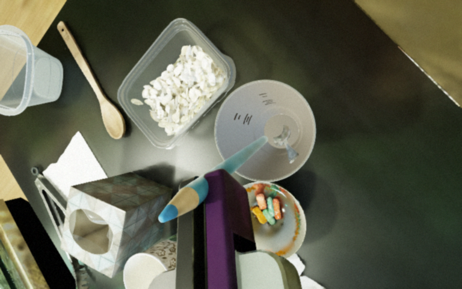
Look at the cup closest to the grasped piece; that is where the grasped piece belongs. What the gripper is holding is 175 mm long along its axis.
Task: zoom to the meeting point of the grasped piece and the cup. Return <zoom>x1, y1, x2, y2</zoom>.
<zoom>170, 20, 380, 230</zoom>
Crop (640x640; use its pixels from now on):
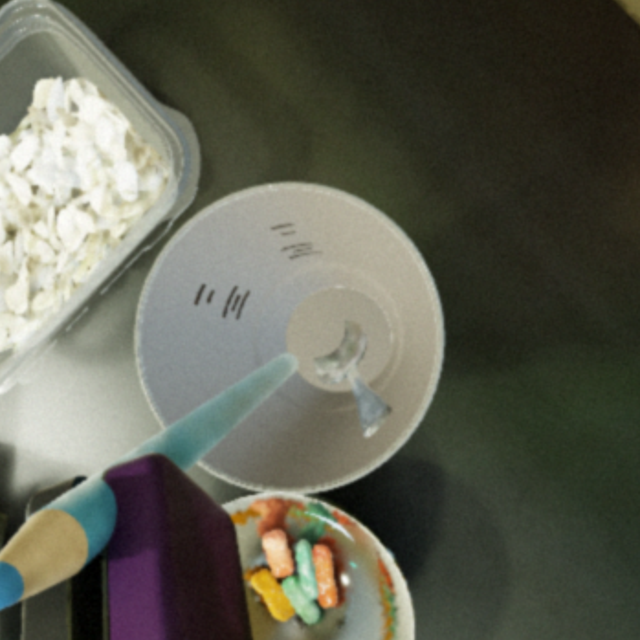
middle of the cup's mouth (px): x=278, y=340
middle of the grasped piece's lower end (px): x=287, y=363
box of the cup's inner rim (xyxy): [139, 189, 437, 488]
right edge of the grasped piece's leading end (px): x=298, y=363
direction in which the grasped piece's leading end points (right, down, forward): [0.27, -0.13, 0.95]
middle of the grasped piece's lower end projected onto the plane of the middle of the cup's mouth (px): x=289, y=363
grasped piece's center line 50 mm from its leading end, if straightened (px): x=251, y=372
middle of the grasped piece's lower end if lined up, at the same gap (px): x=276, y=340

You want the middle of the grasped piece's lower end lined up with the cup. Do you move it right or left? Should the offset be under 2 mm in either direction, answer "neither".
left

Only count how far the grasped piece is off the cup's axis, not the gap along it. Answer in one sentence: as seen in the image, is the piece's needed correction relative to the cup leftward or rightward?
Its needed correction is leftward.

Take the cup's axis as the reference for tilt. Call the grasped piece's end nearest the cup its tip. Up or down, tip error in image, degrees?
Up 4°

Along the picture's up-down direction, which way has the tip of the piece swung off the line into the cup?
Upward

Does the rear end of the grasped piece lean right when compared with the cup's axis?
yes

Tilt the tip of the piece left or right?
Right

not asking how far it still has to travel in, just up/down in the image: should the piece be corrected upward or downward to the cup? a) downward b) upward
b

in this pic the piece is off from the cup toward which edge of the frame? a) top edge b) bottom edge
b
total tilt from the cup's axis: 4°
